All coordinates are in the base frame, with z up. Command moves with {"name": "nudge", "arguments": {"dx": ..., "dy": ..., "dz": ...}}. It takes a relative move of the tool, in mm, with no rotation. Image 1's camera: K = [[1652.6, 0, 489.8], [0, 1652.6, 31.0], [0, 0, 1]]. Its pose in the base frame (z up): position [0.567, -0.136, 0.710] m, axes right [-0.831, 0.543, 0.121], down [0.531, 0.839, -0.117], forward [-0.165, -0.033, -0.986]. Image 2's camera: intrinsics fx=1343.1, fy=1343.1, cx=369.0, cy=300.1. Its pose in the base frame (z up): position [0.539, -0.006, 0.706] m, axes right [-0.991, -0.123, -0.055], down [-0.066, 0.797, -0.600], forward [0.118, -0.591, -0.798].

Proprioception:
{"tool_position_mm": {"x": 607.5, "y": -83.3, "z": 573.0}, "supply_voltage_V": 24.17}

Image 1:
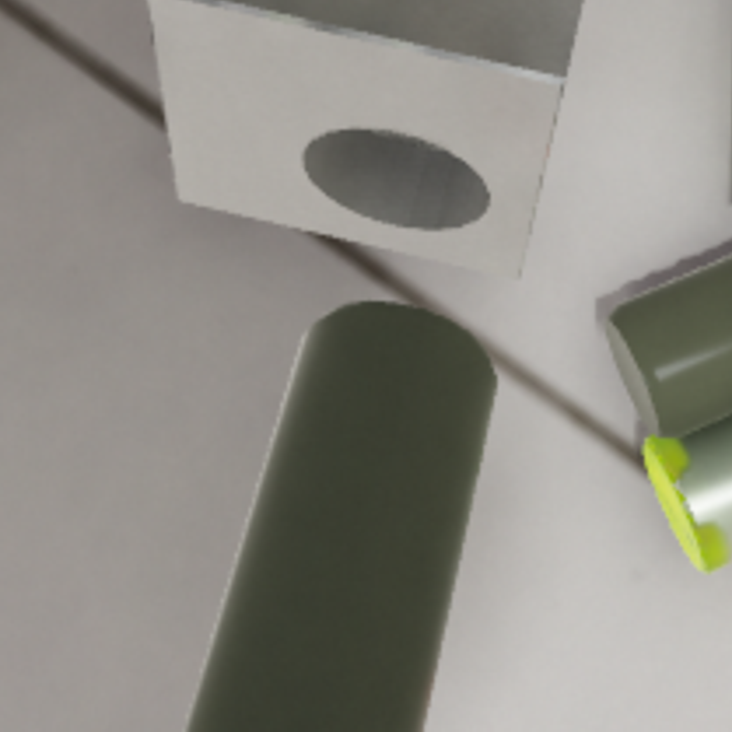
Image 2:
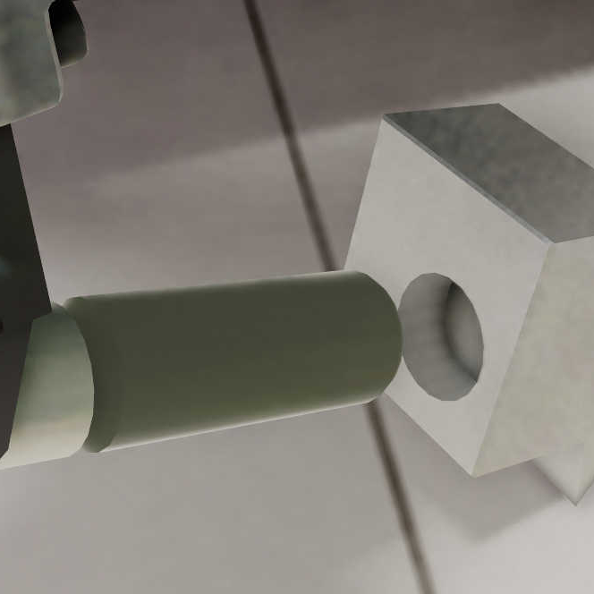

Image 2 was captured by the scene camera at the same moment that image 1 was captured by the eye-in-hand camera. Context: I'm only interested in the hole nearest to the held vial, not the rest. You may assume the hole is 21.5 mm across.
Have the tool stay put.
{"name": "nudge", "arguments": {"dx": 0.0, "dy": 0.0, "dz": 0.0}}
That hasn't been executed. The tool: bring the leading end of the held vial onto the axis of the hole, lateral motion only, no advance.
{"name": "nudge", "arguments": {"dx": 6.4, "dy": -0.7, "dz": -9.4}}
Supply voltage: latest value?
24.17 V
